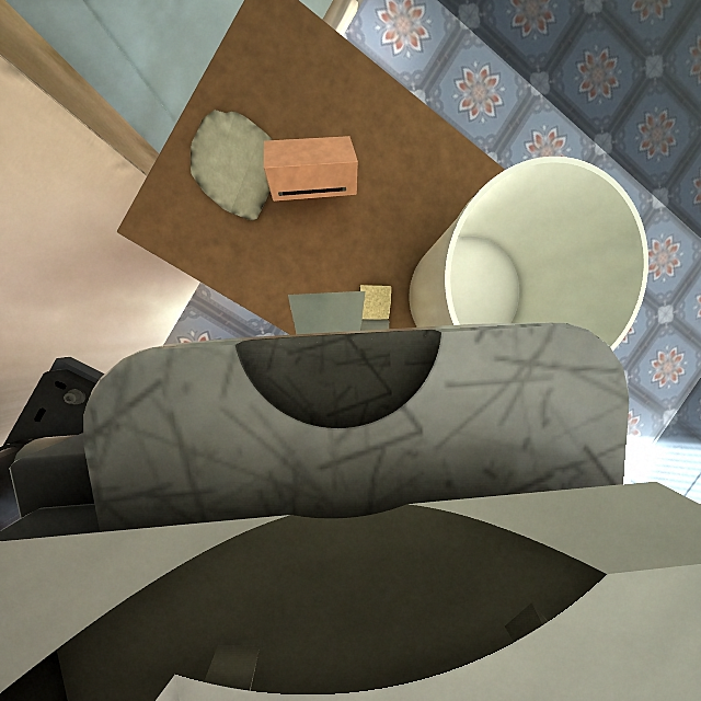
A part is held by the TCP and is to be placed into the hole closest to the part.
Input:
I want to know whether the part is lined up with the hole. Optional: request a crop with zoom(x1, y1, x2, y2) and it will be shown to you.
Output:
zoom(190, 150, 430, 390)
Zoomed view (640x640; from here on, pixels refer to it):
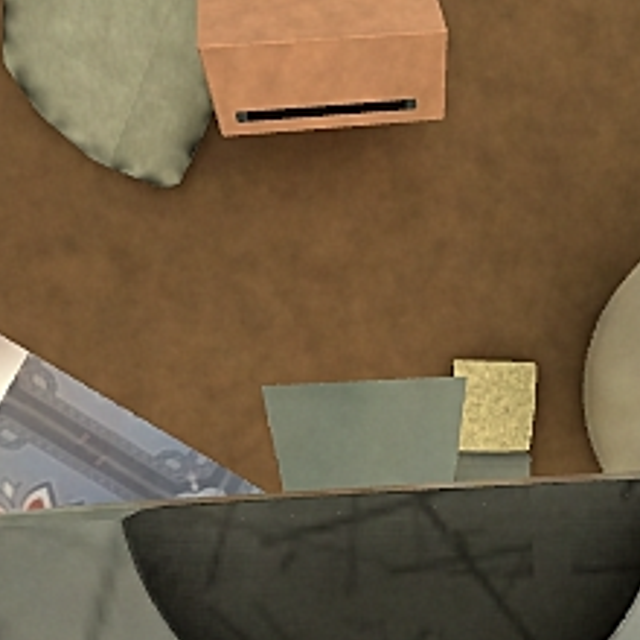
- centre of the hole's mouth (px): (327, 110)
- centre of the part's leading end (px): (365, 382)
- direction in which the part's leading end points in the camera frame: [-0.09, -0.87, 0.49]
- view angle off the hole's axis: 29 degrees
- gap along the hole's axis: 137 mm
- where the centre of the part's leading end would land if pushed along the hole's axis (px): (326, 112)
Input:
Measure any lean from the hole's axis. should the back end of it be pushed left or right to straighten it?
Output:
right
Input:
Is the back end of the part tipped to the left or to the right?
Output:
left
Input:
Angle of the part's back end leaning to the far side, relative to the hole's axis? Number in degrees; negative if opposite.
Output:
-4
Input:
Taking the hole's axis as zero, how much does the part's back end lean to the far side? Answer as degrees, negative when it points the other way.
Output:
-4
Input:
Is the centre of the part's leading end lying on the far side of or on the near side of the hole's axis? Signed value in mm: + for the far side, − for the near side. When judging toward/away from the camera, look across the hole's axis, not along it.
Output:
1
